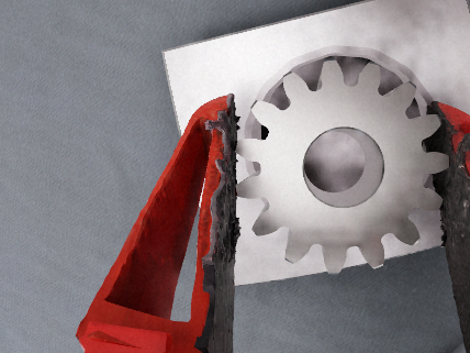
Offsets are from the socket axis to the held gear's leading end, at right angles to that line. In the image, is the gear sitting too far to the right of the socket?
No
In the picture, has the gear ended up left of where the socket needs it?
Yes
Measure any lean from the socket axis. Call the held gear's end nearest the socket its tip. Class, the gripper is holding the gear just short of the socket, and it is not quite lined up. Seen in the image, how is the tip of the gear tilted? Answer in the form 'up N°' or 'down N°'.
down 9°
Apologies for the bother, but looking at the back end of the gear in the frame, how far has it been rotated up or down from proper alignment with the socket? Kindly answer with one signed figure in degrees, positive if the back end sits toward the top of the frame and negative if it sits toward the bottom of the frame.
+9°
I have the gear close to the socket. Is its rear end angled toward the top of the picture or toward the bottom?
Top
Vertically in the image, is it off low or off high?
Low
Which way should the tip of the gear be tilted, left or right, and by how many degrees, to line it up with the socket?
Right, 4 degrees
